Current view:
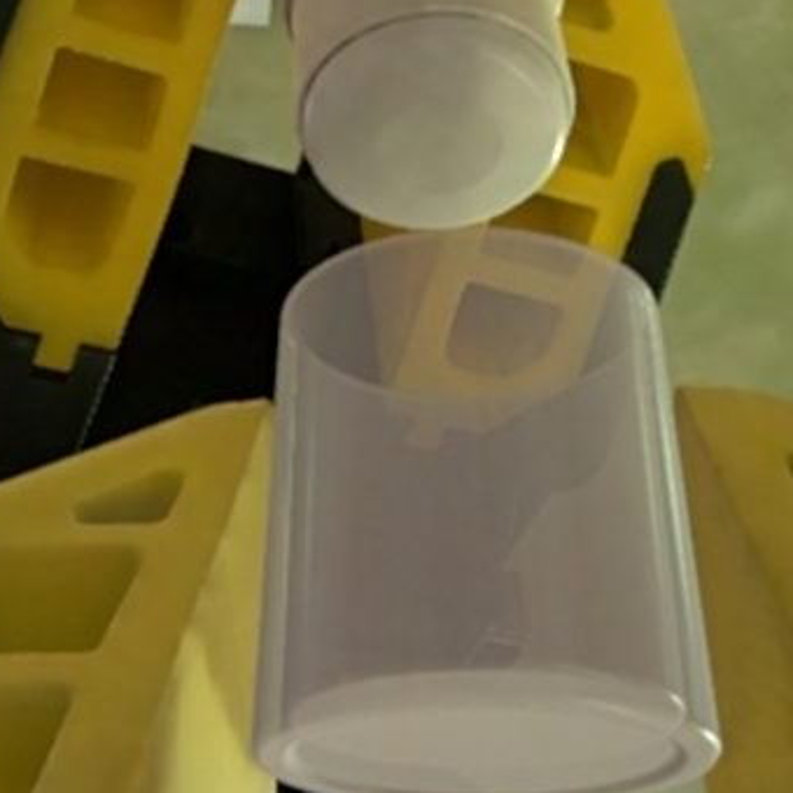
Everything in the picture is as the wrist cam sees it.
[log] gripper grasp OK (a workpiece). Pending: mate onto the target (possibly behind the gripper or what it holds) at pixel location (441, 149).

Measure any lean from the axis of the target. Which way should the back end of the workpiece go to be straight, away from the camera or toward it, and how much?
Toward the camera, 12 degrees.

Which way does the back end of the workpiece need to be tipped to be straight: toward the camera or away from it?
The back end needs to be tipped toward the camera.

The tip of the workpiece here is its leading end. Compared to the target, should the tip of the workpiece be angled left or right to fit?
Left.

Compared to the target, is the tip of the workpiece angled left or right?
Right.

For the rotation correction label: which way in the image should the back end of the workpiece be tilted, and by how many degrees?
Right, 6°
